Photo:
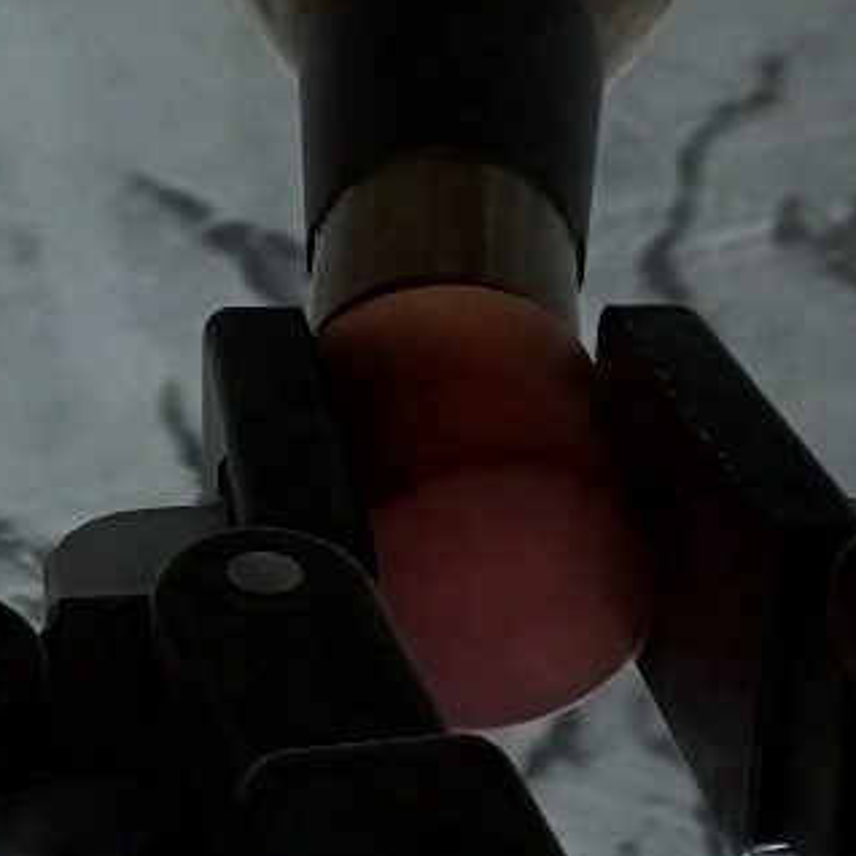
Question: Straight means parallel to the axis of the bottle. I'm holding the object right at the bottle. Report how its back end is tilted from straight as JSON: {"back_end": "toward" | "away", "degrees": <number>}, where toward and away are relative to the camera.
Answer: {"back_end": "toward", "degrees": 2}

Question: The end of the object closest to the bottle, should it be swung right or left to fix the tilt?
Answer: It should be swung right.

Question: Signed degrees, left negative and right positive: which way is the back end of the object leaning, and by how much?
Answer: +10°

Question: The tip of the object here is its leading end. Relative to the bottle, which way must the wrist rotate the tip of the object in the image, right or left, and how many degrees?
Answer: Right, 10 degrees
